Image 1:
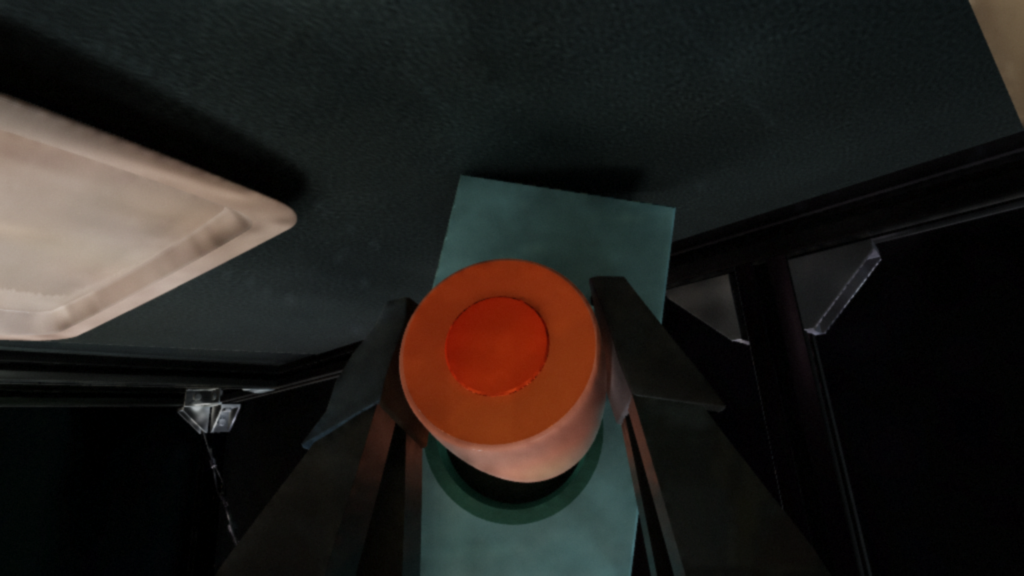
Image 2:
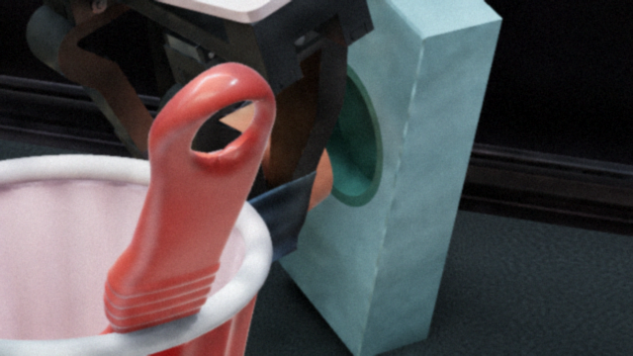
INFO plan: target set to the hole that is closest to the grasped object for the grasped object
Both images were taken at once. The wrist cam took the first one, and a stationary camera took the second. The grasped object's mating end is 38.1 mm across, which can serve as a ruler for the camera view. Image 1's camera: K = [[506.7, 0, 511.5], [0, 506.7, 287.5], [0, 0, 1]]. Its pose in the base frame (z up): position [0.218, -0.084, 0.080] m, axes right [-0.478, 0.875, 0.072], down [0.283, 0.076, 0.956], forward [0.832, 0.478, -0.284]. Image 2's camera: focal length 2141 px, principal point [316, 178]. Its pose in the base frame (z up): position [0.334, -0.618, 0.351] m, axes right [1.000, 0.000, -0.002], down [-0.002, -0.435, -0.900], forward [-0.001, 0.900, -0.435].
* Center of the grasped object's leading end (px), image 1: [527, 404]
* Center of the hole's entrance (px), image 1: [512, 425]
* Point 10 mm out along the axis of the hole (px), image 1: [510, 425]
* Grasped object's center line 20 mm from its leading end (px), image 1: [514, 379]
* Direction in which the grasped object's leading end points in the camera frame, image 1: [0.17, 0.47, 0.87]
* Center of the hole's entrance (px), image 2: [339, 130]
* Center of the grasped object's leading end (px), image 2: [296, 147]
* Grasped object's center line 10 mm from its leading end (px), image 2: [271, 162]
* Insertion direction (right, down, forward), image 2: [0.85, -0.23, 0.47]
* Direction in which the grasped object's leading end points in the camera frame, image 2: [0.77, -0.45, 0.44]
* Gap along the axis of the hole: 12.7 mm
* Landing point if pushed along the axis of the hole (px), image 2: [331, 138]
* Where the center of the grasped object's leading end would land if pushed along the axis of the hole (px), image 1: [529, 407]
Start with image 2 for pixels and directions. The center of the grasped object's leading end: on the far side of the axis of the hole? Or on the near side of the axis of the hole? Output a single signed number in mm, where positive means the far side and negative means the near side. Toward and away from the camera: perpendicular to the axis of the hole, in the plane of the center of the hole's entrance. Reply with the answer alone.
6.3
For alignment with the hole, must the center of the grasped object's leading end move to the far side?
No
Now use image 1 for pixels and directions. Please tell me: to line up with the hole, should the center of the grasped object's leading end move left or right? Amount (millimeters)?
4.5 mm left
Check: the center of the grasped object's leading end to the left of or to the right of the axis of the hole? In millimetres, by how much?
4.5 mm right
